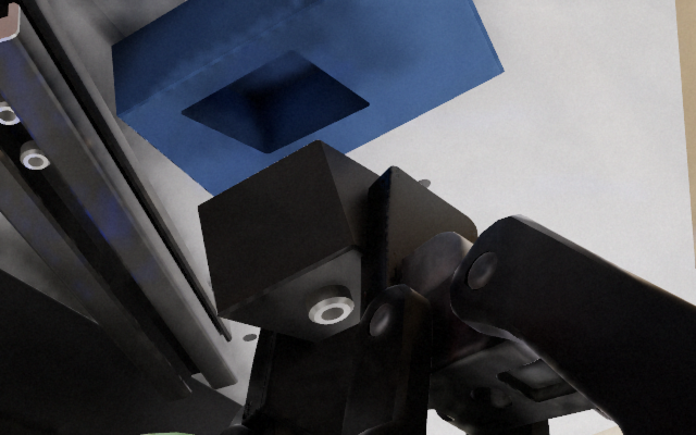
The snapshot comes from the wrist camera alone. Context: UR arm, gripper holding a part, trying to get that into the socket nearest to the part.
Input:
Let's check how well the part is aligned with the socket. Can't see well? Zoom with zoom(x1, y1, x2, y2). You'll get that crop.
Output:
zoom(130, 10, 520, 400)
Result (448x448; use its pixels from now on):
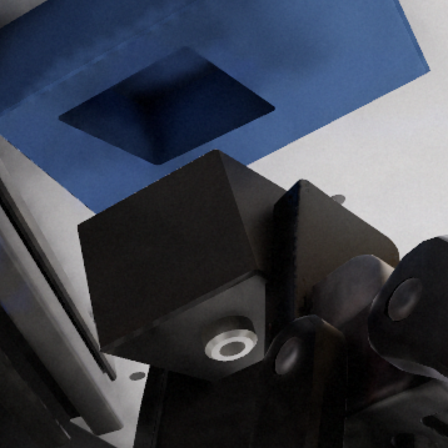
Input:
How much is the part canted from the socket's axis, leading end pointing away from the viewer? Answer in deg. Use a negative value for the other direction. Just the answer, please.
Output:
1
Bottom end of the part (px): [196, 212]
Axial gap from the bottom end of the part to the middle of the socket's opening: 25 mm
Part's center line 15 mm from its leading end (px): [217, 283]
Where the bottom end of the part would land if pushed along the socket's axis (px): [170, 110]
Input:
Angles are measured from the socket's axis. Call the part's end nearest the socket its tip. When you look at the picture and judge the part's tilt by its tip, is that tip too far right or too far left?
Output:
The tip is too far left.
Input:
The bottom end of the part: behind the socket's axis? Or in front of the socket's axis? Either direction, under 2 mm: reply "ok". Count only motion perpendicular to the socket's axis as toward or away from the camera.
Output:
ok
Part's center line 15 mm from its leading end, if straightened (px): [214, 285]
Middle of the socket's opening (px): [170, 113]
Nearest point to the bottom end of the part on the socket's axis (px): [196, 215]
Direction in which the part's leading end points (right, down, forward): [-0.26, -0.76, 0.60]
